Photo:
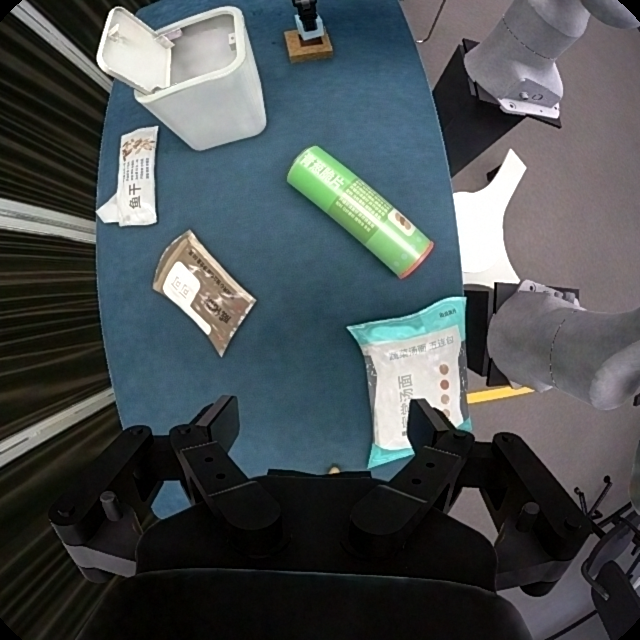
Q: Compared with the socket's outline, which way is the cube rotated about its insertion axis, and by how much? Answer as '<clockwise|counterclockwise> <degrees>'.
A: counterclockwise 7
